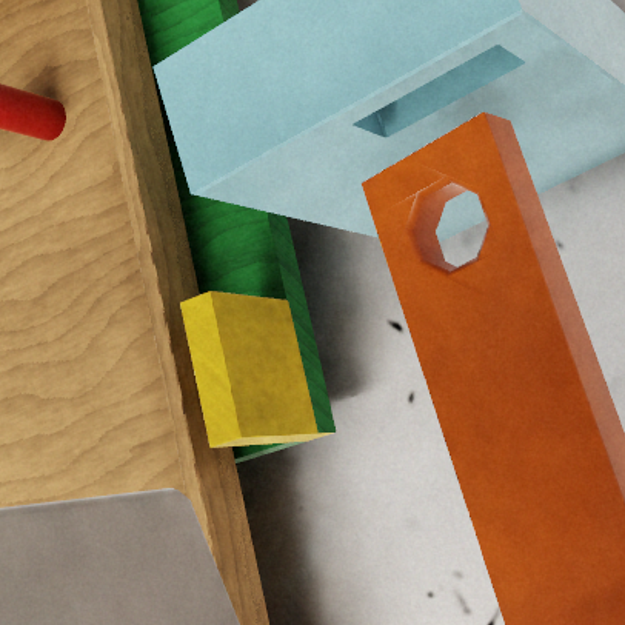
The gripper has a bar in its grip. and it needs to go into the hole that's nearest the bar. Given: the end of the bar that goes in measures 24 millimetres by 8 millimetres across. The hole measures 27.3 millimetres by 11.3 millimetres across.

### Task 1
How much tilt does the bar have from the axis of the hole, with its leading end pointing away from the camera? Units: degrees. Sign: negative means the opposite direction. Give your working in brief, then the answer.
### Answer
If it were straight, the bar would be seen about 70° from end-on
It's seen about 69° from end-on
Its back end leans 70 - 69 = 1° nearer to the camera, so its leading end points further from the camera
Answer: +1

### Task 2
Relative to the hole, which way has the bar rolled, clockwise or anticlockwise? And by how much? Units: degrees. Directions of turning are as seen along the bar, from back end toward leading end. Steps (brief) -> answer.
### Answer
Across its leading end, its midline runs from (375, 185) to (497, 114)
Matched to the hole, that would run from (370, 184) to (501, 116)
So it's rolled about 6° anticlockwise
Answer: 6 degrees anticlockwise

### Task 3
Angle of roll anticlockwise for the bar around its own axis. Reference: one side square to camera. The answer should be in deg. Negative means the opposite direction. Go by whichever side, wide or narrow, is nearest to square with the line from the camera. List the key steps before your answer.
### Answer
Across its leading end, its midline runs from (375, 185) to (497, 114)
Square to the camera, that would run from (360, 177) to (508, 125)
So it's rolled about 28° anticlockwise
Answer: +28

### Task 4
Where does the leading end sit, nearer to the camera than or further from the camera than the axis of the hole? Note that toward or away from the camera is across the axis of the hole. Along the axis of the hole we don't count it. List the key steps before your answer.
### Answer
Leading end at (434, 151), hole at (438, 93)
Gap along the axis ≈ 10.8 mm
Pushed straight in, it lands at (412, 89)
Its miss has a component of 13.6 px nearer to the camera
Scale that way ≈ 2.53 px/mm
Offset = 13.6 / 2.53 = 5.4 mm
Answer: nearer

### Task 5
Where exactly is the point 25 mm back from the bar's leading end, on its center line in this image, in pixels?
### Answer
(486, 302)

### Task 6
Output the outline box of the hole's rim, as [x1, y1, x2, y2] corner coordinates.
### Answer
[351, 44, 526, 138]

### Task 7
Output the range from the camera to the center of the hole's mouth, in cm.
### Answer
19.0 cm

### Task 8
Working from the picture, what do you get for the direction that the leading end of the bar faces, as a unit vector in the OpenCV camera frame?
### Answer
[-0.31, -0.92, 0.24]

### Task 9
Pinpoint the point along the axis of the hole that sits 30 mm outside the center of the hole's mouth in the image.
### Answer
(500, 266)

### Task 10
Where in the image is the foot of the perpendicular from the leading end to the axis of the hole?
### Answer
(460, 154)
